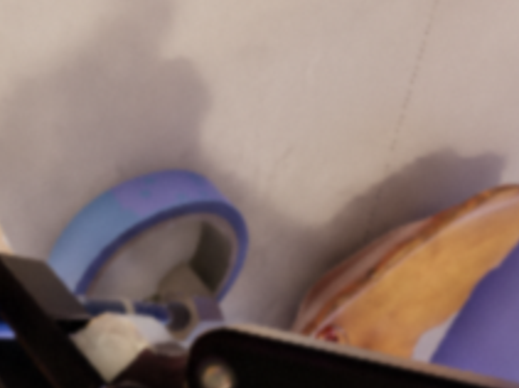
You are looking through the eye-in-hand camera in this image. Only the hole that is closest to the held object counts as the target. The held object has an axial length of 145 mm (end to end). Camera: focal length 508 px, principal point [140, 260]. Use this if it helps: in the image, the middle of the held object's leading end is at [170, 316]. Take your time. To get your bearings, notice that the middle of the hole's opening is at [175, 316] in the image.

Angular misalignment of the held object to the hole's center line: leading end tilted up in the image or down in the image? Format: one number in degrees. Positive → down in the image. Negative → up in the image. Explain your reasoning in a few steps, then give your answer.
Leading end at [170, 316]
50 mm back along its center line: [118, 315]
If it were straight, that would be at [119, 315]
The difference has a component of 0.3 px down in the image
At about 3.08 px/mm, that's 0.3 / 3.08 = 0.1 mm
Its rear end leans asin(0.1 / 50) = 0° that way
Final answer: 0

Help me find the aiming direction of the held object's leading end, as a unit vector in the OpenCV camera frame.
[0.39, 0.11, 0.91]

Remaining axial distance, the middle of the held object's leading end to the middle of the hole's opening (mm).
Unclear from this far: roughly 0 to 15 mm. A closer look would settle it.

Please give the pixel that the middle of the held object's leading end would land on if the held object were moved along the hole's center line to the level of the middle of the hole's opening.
[171, 316]
